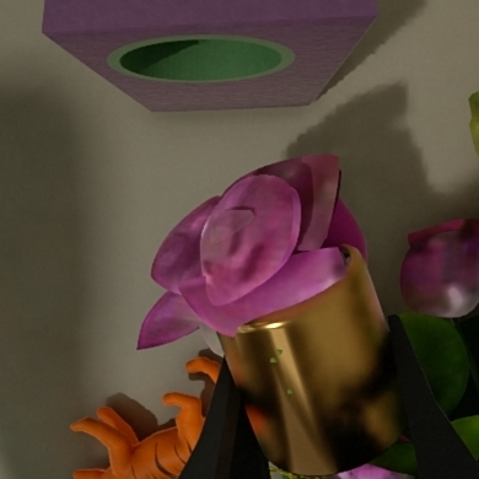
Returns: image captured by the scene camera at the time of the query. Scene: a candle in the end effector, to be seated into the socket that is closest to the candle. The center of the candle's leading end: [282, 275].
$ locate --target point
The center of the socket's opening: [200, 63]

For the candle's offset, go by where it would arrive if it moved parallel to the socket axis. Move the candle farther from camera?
Yes
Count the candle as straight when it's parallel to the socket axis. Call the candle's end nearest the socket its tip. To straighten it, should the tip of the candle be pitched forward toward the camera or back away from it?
The tip should be pitched back away from the camera.
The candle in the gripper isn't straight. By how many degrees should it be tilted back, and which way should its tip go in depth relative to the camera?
11°, tip away from the camera
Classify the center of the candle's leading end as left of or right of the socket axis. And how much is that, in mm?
Right, 22.7 mm
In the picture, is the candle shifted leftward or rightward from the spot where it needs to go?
It's shifted rightward.
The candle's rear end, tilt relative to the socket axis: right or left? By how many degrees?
Right, 17 deg
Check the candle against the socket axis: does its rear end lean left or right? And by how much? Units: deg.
Right, 17 deg
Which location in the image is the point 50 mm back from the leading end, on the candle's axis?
[326, 396]
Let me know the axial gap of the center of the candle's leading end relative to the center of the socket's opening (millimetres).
65.4 mm
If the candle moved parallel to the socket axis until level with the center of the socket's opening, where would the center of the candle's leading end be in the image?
[274, 57]
